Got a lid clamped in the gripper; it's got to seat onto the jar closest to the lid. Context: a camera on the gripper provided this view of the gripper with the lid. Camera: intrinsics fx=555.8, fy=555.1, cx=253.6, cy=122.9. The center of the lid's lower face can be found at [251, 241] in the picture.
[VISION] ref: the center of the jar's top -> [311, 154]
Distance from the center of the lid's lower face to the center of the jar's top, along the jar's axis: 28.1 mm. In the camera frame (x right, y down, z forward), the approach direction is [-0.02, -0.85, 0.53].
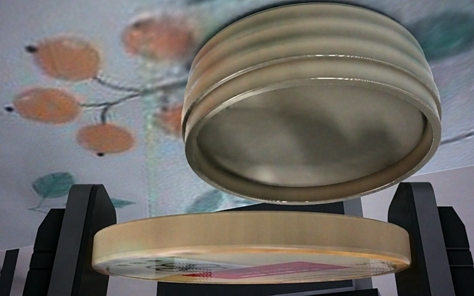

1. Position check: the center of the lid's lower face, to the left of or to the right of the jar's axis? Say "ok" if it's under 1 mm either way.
Left

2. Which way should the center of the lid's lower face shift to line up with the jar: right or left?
Right

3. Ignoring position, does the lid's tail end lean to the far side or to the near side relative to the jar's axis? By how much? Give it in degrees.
Far side, 11.6°

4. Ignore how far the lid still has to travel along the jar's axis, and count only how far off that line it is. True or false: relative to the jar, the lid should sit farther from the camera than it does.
True

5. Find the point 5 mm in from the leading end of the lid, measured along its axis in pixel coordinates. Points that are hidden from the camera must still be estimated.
[251, 261]

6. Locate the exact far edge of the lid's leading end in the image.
[260, 259]

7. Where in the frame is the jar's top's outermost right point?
[439, 147]

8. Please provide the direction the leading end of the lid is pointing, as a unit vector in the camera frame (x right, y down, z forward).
[-0.01, -0.94, 0.35]

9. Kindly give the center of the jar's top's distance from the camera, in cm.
15.9 cm

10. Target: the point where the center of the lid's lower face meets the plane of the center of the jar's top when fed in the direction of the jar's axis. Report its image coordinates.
[249, 142]

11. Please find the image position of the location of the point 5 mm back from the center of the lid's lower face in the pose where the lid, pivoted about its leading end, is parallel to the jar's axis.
[252, 260]
